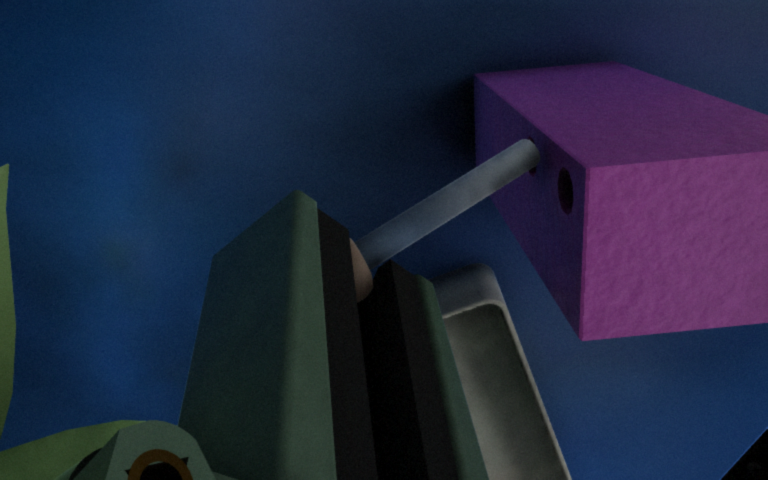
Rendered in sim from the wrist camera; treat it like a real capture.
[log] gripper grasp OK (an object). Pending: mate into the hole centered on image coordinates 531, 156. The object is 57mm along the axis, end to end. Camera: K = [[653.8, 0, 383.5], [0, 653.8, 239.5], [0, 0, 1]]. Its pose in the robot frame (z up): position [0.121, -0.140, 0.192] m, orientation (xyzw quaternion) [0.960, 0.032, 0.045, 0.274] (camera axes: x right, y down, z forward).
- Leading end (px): (533, 149)
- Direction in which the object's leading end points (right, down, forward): [0.85, -0.51, 0.17]
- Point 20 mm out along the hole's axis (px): (437, 165)
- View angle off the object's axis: 65°
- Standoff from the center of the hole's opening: 0.18 cm
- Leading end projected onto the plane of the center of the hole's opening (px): (542, 149)
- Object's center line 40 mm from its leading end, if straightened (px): (332, 168)

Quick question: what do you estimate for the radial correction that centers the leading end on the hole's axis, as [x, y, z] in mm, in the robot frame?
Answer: [0.8, -5.0, -7.6]

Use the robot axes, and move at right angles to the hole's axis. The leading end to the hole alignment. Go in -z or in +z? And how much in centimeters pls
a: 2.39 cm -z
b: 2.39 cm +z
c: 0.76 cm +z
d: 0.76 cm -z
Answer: d

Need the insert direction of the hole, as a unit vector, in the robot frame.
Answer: [0.99, 0.16, 0.00]

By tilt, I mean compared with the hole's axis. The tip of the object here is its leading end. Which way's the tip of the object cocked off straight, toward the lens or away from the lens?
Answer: Away

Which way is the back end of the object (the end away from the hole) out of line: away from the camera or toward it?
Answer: Toward it

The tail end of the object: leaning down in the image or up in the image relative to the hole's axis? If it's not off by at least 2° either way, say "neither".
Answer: Down

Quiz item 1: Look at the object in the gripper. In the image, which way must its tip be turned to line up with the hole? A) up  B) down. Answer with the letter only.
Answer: B

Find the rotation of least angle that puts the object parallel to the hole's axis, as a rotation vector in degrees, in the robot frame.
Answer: [3, -21, -17]

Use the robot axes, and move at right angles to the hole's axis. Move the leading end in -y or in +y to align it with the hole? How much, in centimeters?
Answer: -y, 0.50 cm

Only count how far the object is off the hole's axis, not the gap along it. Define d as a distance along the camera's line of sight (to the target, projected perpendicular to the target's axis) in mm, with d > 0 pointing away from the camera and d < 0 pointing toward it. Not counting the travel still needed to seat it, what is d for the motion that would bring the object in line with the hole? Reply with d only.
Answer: 9.0

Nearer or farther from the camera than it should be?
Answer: nearer
